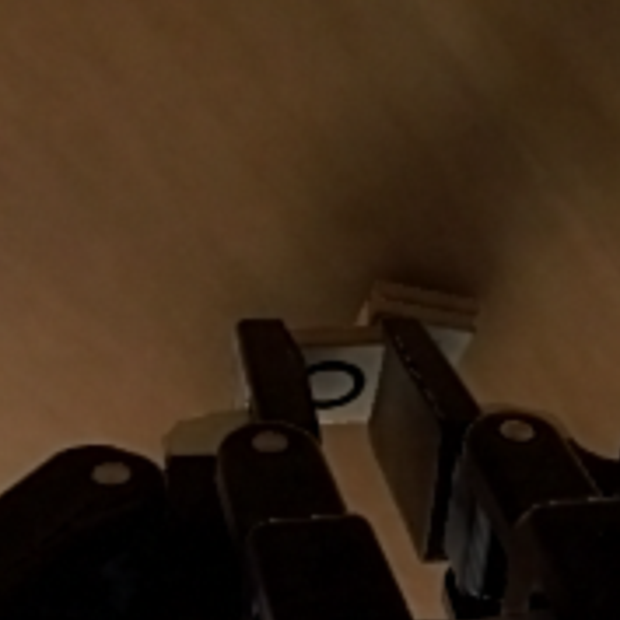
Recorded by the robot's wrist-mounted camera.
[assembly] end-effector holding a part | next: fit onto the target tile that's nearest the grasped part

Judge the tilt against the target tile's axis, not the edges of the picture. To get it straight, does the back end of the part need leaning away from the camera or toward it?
Toward the camera
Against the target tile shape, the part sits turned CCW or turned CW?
CCW
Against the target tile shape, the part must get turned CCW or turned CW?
CW
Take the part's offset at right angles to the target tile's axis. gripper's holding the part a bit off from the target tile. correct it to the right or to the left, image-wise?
to the right
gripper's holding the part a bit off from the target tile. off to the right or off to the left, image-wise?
to the left
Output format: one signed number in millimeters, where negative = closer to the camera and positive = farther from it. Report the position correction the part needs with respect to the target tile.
7.2
